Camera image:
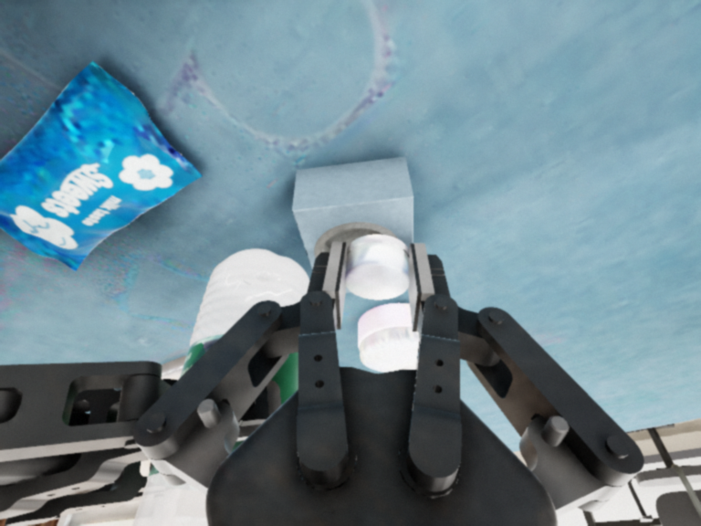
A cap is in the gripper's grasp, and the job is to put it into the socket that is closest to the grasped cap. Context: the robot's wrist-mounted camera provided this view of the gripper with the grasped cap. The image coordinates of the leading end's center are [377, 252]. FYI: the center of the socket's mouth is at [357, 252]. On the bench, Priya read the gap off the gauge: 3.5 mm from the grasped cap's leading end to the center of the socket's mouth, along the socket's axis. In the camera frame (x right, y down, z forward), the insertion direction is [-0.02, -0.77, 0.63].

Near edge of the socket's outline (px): [355, 227]
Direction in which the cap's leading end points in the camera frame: [0.07, -0.80, 0.60]
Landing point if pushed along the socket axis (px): [377, 247]
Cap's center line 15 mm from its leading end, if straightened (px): [380, 276]
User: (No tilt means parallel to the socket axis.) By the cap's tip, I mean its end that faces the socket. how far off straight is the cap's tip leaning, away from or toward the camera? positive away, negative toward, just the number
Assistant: -2°
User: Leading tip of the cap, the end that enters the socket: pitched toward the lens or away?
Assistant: Toward the lens
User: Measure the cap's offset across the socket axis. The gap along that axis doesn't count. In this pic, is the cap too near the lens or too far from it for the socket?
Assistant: Too near
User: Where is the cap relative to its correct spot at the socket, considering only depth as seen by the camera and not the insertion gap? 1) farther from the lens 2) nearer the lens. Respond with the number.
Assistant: 2
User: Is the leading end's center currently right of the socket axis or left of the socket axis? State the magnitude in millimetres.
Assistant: Right, 10.0 mm
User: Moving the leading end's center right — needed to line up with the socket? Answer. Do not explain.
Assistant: No
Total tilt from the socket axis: 6°
